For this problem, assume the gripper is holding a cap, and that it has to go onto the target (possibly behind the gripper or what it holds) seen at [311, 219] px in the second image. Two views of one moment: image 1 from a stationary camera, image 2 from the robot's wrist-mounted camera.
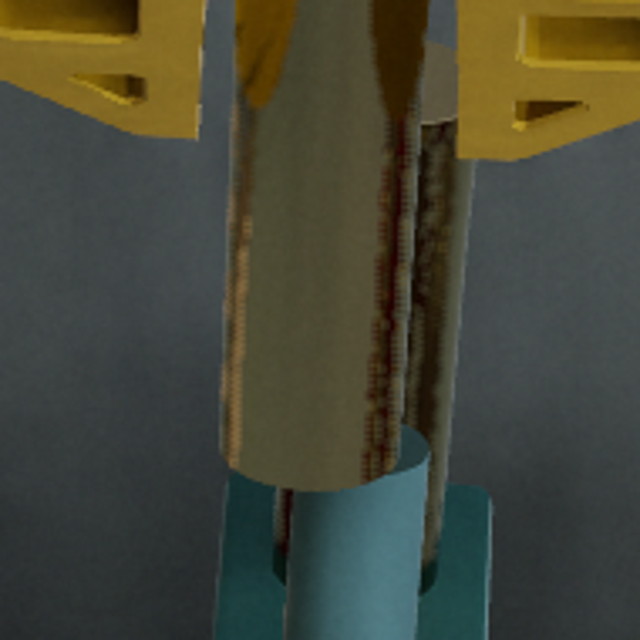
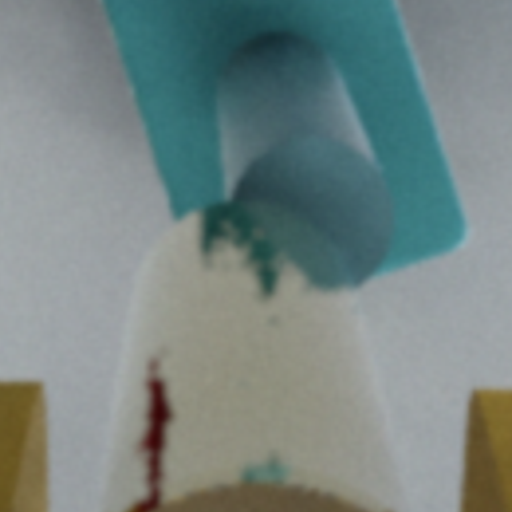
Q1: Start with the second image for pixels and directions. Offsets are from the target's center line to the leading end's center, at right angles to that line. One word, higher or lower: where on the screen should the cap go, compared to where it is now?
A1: higher
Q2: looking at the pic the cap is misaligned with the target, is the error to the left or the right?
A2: to the left
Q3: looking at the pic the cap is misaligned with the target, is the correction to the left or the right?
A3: to the right
